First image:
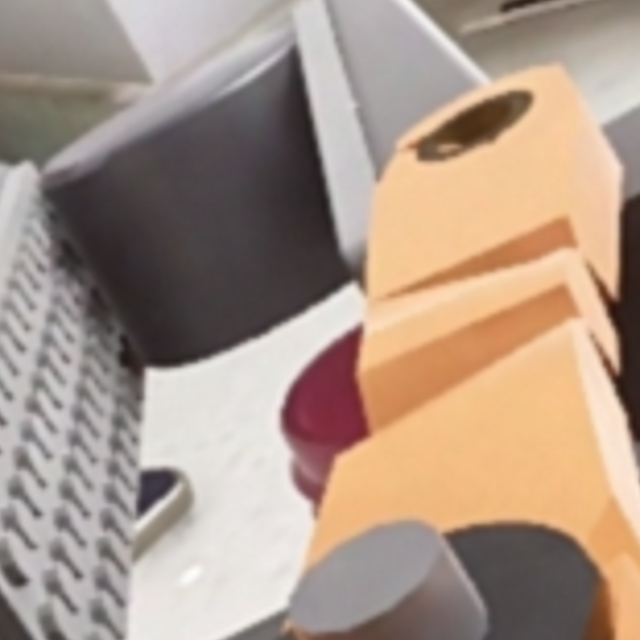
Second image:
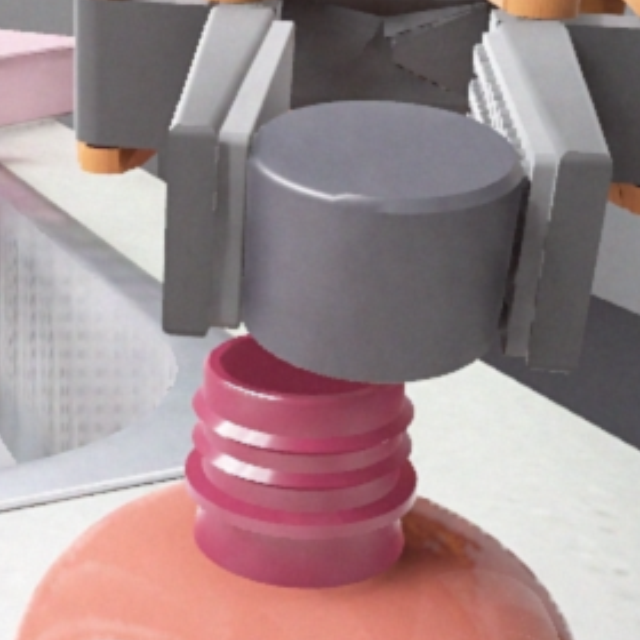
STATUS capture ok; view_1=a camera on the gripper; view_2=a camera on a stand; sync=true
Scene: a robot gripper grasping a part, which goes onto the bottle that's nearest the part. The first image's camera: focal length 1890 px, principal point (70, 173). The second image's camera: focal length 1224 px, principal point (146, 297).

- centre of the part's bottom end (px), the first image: (276, 289)
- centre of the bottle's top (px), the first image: (395, 364)
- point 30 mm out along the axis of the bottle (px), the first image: (225, 54)
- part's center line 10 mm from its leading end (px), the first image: (218, 187)
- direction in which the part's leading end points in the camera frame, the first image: [0.50, 0.86, 0.10]
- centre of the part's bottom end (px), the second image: (366, 314)
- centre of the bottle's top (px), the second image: (304, 361)
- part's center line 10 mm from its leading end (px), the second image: (374, 226)
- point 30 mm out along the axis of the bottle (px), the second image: (314, 87)
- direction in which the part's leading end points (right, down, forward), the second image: [0.01, 0.87, 0.49]
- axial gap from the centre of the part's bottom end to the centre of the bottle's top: 8.0 mm
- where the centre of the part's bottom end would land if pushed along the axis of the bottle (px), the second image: (362, 387)
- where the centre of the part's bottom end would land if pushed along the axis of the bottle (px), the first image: (319, 365)
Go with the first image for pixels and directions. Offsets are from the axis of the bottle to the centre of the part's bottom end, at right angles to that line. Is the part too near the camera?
No
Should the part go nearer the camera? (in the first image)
Yes
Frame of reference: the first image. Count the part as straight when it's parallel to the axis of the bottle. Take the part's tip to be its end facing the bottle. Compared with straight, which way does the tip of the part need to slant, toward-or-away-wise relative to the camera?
Away from the camera
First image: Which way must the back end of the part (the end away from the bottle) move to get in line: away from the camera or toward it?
Toward it
